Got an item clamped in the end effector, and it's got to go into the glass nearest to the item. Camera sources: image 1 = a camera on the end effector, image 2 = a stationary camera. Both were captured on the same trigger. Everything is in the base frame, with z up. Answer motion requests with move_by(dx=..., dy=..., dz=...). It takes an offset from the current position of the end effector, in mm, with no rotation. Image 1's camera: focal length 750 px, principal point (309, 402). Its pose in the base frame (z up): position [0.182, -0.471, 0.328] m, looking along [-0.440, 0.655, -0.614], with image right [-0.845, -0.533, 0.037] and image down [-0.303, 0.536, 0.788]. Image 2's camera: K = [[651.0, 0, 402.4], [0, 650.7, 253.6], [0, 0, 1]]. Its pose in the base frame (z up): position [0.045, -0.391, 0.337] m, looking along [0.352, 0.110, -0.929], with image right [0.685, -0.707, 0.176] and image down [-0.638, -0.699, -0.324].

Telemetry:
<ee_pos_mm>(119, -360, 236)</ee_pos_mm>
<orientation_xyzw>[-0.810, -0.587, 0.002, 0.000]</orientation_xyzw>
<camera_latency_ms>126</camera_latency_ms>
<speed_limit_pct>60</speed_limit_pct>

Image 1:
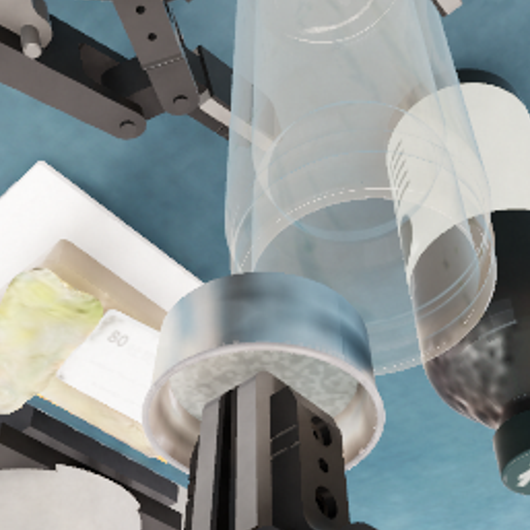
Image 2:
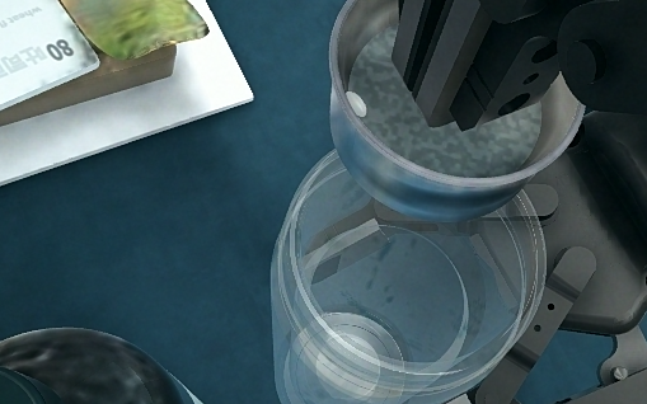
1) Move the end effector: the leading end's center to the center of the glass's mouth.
move_by(dx=-18, dy=-16, dz=-13)
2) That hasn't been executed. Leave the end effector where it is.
move_by(dx=0, dy=0, dz=0)
